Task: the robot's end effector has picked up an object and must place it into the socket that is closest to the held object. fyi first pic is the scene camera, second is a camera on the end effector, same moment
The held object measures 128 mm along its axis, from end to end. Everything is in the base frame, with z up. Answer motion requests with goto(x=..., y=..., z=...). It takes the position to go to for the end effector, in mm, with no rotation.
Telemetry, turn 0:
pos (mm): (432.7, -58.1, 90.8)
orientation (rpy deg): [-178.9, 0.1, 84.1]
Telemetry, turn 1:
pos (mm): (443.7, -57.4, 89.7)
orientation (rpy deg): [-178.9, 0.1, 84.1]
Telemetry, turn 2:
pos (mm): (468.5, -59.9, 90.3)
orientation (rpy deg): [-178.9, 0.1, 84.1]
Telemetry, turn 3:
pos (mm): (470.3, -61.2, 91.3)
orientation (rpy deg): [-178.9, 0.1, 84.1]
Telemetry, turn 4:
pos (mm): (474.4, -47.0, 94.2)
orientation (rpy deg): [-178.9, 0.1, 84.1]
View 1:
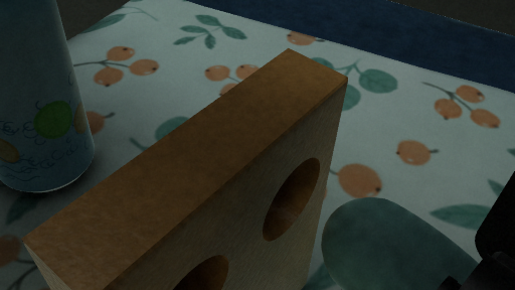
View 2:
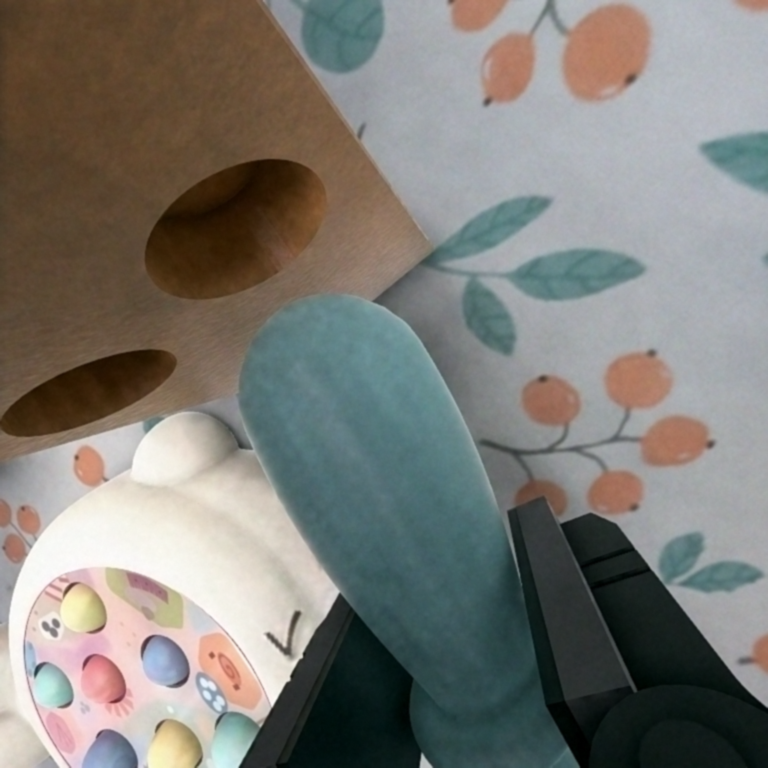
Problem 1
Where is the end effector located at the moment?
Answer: (474.4, -47.0, 94.2)
